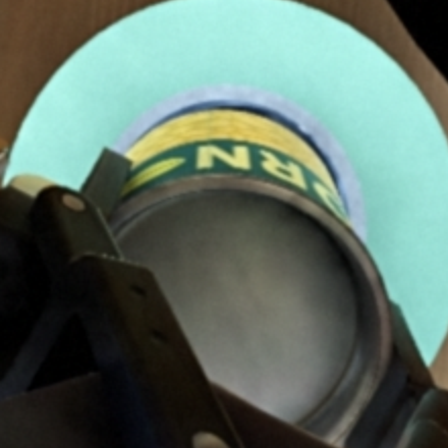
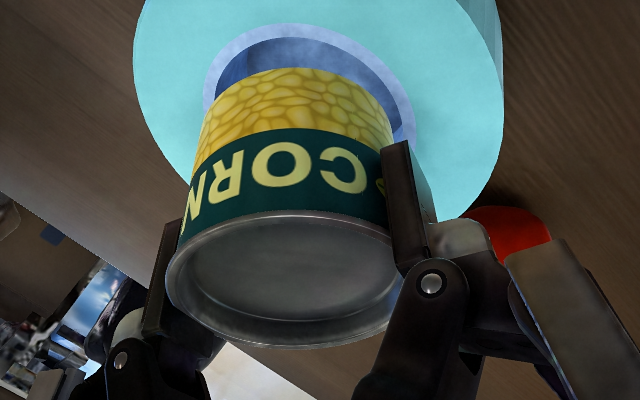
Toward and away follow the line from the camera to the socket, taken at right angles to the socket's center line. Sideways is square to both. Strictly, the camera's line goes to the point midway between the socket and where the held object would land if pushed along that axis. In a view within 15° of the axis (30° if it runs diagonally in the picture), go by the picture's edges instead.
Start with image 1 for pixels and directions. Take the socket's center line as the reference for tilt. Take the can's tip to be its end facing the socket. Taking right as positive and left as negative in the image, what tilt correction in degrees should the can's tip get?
5.0°
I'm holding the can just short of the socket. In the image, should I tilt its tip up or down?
Down
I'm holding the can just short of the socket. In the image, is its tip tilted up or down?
Up
